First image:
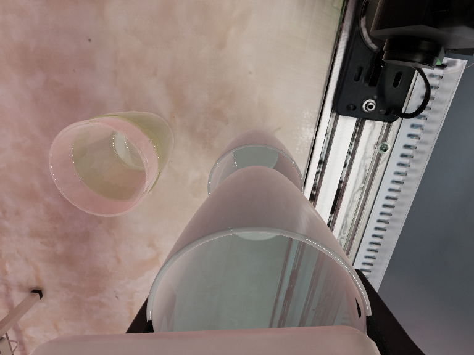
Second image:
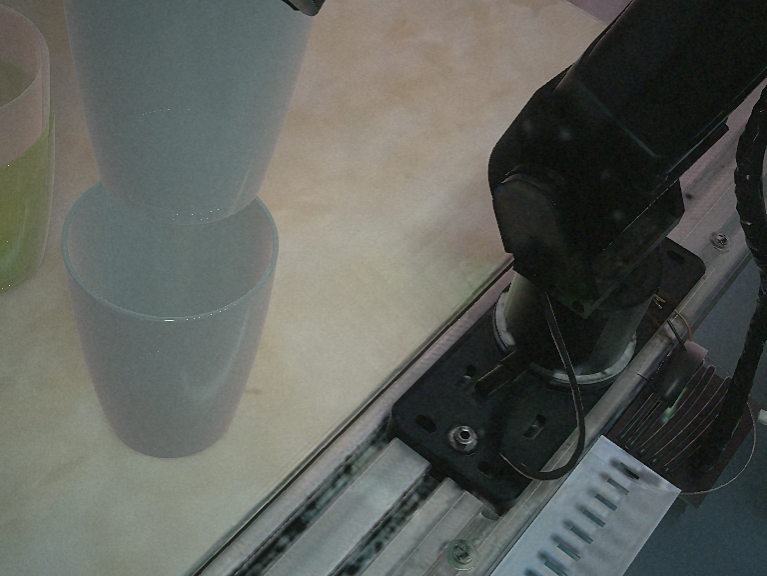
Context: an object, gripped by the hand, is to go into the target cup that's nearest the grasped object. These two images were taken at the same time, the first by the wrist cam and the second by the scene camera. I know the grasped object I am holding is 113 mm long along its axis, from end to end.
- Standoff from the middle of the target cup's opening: 33.0 mm
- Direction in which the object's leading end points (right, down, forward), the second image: [-0.17, 0.67, 0.73]
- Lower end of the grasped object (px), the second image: [181, 168]
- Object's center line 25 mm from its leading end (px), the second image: [184, 113]
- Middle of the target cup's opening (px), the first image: [255, 190]
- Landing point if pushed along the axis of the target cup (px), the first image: [256, 186]
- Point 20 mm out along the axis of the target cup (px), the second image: [172, 199]
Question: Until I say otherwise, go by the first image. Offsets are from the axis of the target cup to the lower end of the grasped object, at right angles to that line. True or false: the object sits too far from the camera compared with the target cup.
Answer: False
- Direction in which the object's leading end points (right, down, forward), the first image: [0.06, -0.31, 0.95]
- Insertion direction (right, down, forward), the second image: [-0.15, 0.63, 0.76]
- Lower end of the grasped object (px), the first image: [256, 203]
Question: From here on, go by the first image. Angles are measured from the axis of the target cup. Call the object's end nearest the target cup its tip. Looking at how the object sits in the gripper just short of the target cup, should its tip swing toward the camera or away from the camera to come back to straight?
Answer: Its tip should swing 3° toward the camera.
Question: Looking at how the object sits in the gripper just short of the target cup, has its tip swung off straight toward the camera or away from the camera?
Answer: Its tip has swung 3° away from the camera.
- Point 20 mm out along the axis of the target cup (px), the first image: [255, 200]
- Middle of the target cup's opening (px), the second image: [172, 236]
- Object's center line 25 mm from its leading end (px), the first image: [256, 219]
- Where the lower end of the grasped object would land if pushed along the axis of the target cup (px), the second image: [180, 231]
